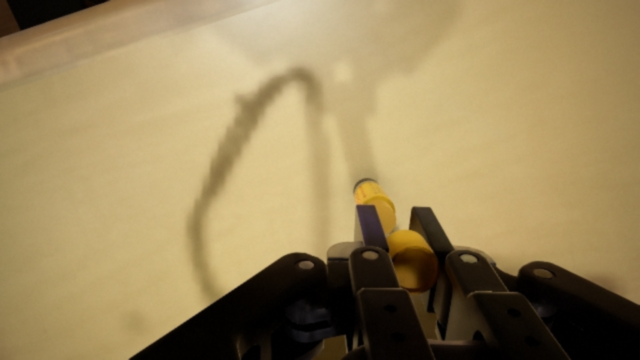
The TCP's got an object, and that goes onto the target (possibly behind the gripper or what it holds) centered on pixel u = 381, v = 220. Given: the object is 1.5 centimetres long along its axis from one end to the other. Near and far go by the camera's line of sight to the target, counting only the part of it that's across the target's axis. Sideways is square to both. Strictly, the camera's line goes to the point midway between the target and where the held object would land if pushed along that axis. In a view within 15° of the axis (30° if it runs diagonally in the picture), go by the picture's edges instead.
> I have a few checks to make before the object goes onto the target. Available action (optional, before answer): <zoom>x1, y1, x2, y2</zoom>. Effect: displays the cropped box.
<zoom>330, 180, 440, 290</zoom>
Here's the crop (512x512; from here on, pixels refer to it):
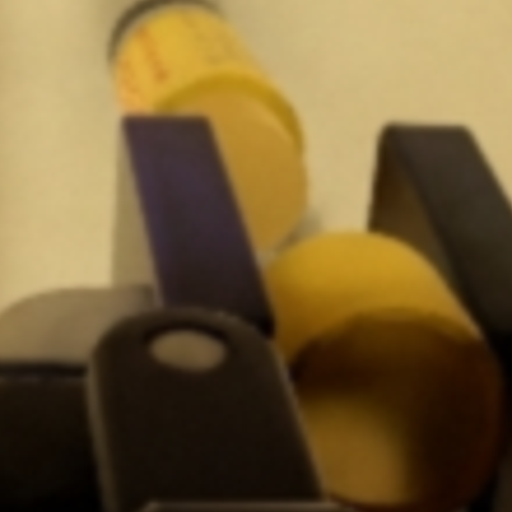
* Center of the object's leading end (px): (345, 333)
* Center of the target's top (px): (239, 187)
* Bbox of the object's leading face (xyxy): [235, 228, 454, 436]
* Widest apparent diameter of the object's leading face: 221 px
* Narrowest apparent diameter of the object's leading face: 205 px
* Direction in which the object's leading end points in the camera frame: [0.00, -0.21, 0.98]
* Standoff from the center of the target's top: 30 mm
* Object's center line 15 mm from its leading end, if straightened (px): (386, 407)
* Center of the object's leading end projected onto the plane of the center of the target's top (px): (285, 225)
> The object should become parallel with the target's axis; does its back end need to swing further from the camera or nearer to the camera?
Nearer
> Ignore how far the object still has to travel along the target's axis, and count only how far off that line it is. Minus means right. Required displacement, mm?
2 mm
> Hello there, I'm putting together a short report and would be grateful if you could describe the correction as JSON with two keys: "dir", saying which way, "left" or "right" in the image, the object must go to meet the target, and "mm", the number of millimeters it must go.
{"dir": "left", "mm": 2}
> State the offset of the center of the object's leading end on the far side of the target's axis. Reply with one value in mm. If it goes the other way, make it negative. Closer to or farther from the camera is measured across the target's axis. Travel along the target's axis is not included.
+5
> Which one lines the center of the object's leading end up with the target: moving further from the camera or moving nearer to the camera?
Nearer
